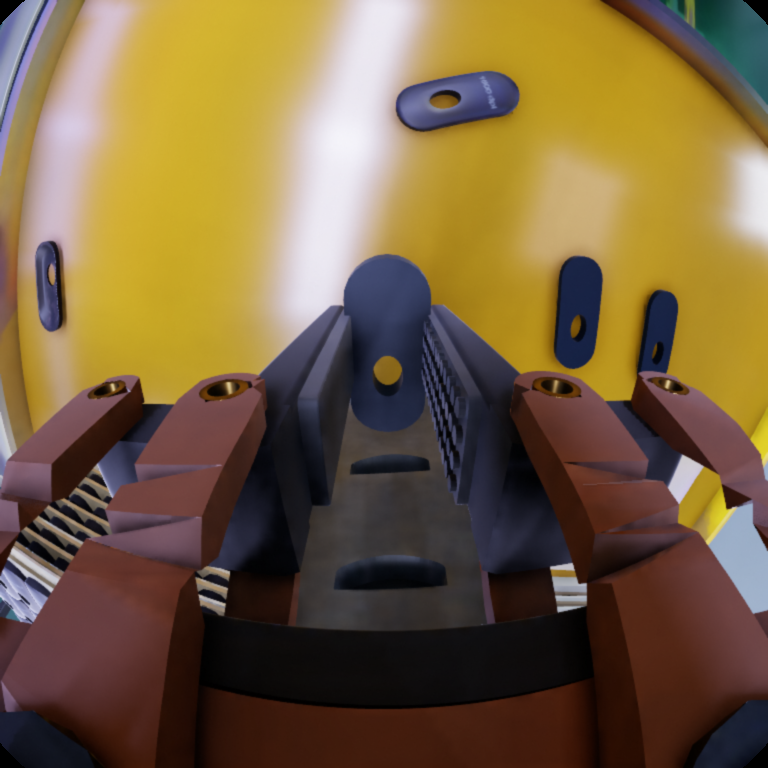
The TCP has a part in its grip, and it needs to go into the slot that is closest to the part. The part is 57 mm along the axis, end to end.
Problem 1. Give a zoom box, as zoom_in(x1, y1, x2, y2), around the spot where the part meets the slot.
zoom_in(220, 180, 600, 560)
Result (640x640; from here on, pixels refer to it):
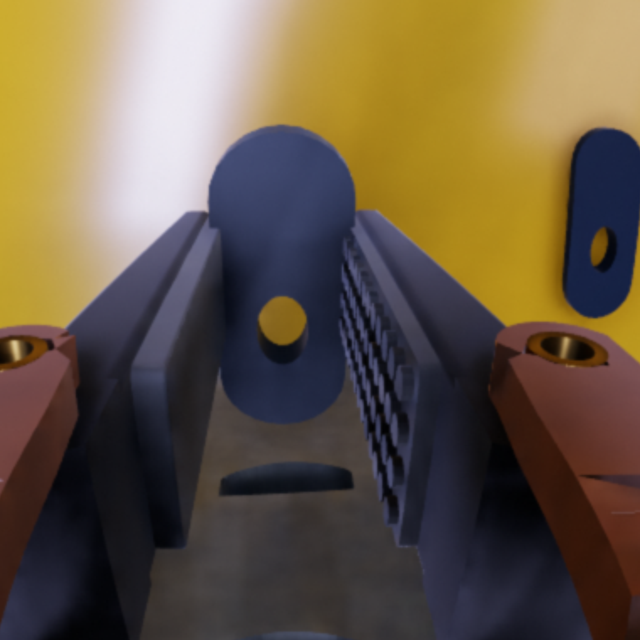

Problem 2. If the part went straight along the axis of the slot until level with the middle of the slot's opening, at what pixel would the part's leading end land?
[287, 472]

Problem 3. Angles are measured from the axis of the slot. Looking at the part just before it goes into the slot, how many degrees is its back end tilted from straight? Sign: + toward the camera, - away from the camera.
+10°

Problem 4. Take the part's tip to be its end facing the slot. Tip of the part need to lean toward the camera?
Yes

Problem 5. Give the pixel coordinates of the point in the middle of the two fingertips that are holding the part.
[281, 271]

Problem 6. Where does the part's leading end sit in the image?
[282, 414]

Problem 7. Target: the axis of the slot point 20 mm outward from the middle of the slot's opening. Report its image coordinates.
[279, 393]

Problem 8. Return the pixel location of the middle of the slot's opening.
[286, 477]

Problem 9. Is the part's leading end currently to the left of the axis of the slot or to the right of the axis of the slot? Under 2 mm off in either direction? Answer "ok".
ok

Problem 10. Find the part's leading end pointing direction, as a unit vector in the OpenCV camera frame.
[0.01, 0.83, 0.55]

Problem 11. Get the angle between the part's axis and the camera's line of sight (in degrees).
50

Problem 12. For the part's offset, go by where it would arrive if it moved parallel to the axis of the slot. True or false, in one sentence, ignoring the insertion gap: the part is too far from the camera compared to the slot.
True, it is too far from the camera.

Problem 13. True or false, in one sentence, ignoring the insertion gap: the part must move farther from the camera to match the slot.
False, it must not move farther from the camera.

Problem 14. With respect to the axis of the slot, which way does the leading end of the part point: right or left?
left

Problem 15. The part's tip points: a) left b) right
a

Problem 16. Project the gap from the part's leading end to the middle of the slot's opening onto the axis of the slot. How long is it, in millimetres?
14 mm
